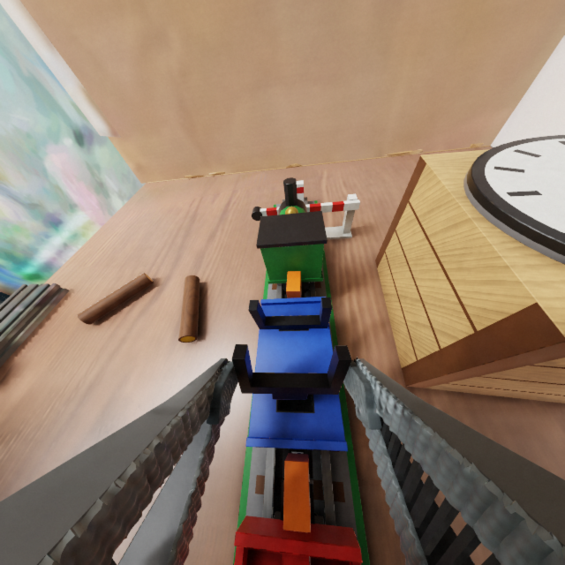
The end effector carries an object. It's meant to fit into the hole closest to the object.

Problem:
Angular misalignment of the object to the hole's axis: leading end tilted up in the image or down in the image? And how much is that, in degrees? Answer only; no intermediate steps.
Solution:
down, 18.4°

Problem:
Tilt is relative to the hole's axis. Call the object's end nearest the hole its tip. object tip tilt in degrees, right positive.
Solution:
-6.5

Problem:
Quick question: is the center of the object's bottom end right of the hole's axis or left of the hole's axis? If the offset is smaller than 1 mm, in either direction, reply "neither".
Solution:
left

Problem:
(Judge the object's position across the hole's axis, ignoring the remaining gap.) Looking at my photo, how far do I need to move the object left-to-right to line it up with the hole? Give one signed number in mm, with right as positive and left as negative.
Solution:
+2.6 mm

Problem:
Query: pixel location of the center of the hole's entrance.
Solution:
(294, 401)

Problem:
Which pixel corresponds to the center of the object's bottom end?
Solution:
(289, 393)

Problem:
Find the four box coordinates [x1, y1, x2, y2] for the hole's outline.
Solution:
[277, 392, 312, 411]

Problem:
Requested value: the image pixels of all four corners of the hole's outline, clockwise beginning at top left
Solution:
(278, 392), (311, 392), (312, 411), (277, 410)

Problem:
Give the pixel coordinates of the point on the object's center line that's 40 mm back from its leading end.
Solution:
(291, 355)

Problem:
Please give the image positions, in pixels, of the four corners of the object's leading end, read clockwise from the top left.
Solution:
(273, 387), (304, 387), (306, 400), (273, 400)

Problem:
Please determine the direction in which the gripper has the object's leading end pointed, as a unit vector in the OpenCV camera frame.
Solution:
[0.00, 0.81, 0.58]

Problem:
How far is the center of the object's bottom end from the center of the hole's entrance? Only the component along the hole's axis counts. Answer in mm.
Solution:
Can't tell exactly when looking along the axis: about 2 to 16 mm. A side view would settle it.

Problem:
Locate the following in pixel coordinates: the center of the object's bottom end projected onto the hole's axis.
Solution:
(293, 400)

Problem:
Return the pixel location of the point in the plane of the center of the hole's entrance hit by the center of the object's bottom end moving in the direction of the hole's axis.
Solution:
(290, 395)
